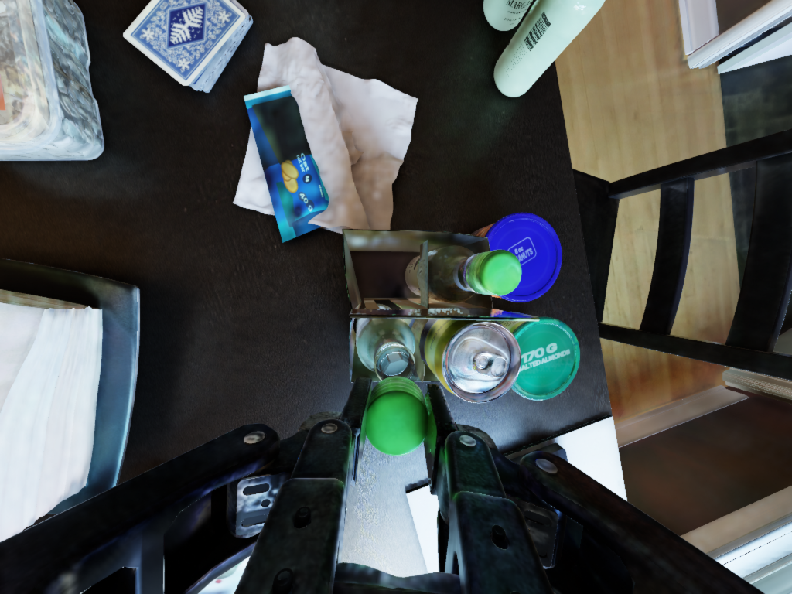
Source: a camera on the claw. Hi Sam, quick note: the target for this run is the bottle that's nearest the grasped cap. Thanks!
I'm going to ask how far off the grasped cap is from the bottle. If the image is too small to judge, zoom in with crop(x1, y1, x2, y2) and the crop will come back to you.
crop(330, 340, 450, 460)
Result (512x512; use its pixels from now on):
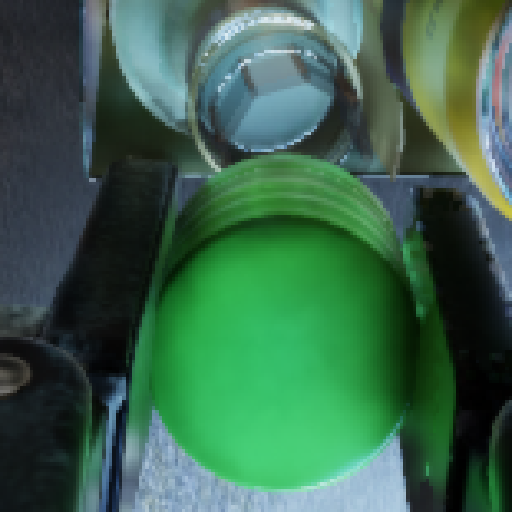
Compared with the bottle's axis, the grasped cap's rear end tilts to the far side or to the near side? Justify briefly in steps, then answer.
Leading end at [283, 273]
10 mm back along its center line: [283, 316]
If it were straight, that would be at [298, 323]
The difference has a component of 11.7 px to the near side
At about 9.68 px/mm, that's 11.7 / 9.68 = 1.2 mm
Its rear end leans asin(1.2 / 10) = 7° that way, so its leading end points to the far side
Answer: Near side
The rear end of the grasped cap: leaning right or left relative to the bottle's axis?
Left
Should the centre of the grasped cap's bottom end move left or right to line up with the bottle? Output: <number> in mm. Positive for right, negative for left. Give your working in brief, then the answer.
Leading end at [283, 273], bottle at [297, 152]
Gap along the axis ≈ 22.5 mm
Pushed straight on, it lands at [256, 186]
Its miss has a component of 49.8 px left
Scale that way ≈ 7.92 px/mm
Offset = 49.8 / 7.92 = 6.3 mm
Answer: +6.3
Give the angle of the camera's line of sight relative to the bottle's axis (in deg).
23 degrees
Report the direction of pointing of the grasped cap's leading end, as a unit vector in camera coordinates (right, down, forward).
[0.00, 0.00, 1.00]
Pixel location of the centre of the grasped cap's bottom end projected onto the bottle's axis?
[331, 232]
